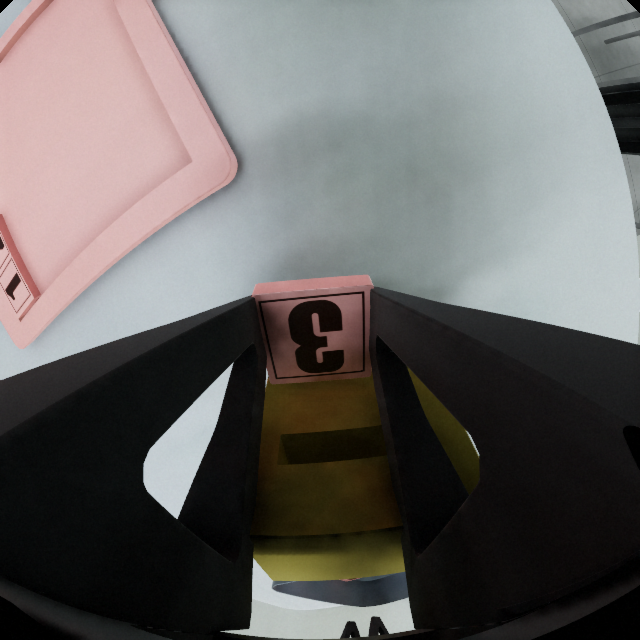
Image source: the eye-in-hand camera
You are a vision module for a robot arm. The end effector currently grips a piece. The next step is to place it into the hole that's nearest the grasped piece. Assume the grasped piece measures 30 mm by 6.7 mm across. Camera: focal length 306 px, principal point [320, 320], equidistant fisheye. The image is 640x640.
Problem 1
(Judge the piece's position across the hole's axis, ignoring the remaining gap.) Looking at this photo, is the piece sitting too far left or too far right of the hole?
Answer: It's sitting too far left.

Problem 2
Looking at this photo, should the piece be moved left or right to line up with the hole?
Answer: It should be moved right.

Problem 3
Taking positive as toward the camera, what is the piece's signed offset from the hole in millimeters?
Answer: -22 mm

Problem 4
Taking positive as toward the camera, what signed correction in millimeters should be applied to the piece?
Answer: +22 mm

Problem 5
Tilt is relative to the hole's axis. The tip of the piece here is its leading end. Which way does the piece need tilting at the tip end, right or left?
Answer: Right

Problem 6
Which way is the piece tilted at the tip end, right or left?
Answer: Left

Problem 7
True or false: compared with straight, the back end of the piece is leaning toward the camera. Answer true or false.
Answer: true

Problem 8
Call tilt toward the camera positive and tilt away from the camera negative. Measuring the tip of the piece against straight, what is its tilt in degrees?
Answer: -8°
